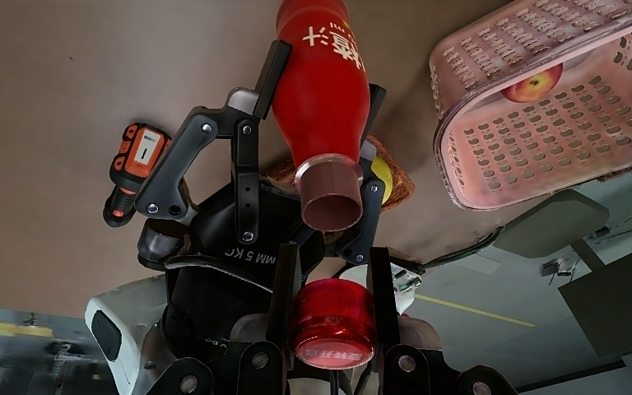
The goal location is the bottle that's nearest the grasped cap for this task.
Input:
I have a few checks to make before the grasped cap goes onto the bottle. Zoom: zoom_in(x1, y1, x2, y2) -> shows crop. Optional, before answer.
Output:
zoom_in(220, 145, 470, 395)
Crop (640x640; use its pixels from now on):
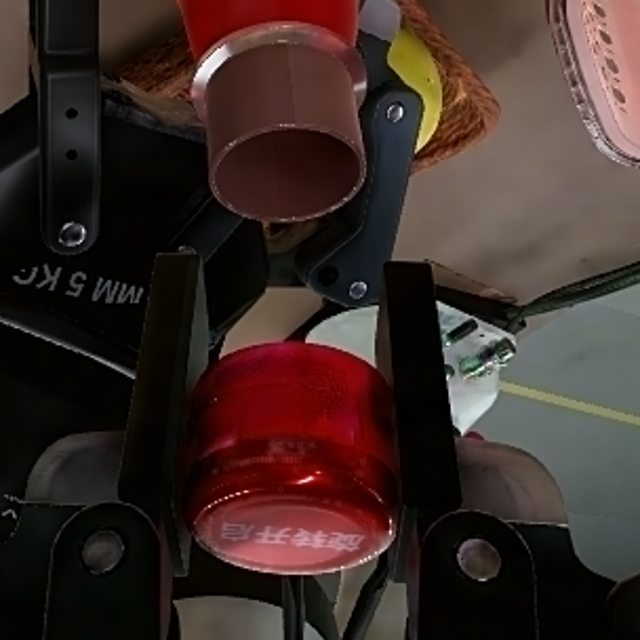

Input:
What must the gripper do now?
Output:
Swing the grasped cap's rear end 5° right and 8° away from the camera, pivoting on its leading end. Move the grasped cap 2.6 mm right and 14.8 mm towards the camera. Then slide it straight on.
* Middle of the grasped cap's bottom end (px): (291, 398)
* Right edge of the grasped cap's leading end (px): (392, 396)
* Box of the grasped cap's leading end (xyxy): [192, 340, 392, 449]
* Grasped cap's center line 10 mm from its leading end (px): (291, 466)
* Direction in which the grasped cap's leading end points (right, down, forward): [0.04, -0.66, 0.75]
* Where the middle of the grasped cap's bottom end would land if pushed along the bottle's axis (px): (276, 234)
